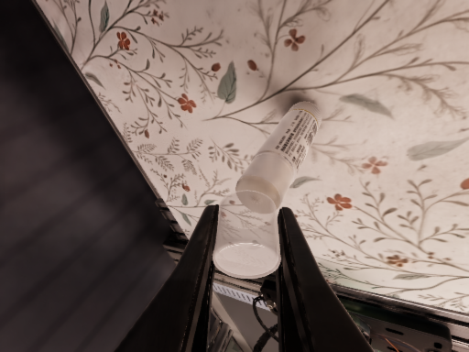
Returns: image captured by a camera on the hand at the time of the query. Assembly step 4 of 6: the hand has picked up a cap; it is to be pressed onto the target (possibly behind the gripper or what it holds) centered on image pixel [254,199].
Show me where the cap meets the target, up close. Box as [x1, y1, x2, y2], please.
[170, 150, 310, 290]
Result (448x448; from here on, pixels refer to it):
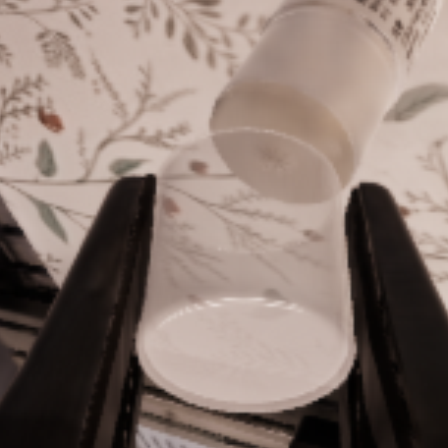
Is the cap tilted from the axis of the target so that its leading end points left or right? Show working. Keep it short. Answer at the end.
Leading end at (246, 195)
20 mm back along its center line: (245, 320)
If it were straight, that would be at (178, 306)
The difference has a component of 63.9 px right
At about 8.39 px/mm, that's 63.9 / 8.39 = 7.6 mm
Its back end leans asin(7.6 / 20) = 22° that way, so its leading end points left
Answer: left
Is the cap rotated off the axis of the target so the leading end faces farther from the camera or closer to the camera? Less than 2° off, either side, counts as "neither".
farther
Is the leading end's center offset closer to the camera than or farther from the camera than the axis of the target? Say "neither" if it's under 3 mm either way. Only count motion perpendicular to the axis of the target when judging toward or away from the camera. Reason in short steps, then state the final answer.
Leading end at (246, 195), target at (271, 158)
Gap along the axis ≈ 7.7 mm
Pushed straight on, it lands at (268, 158)
Its miss has a component of 1.6 px farther from the camera
Scale that way ≈ 4.44 px/mm
Offset = 1.6 / 4.44 = 0.4 mm
Answer: neither
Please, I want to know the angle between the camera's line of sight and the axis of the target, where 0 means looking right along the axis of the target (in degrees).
49
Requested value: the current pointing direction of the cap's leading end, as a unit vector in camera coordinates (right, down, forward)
[0.05, -0.64, 0.77]
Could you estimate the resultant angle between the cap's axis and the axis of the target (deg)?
24
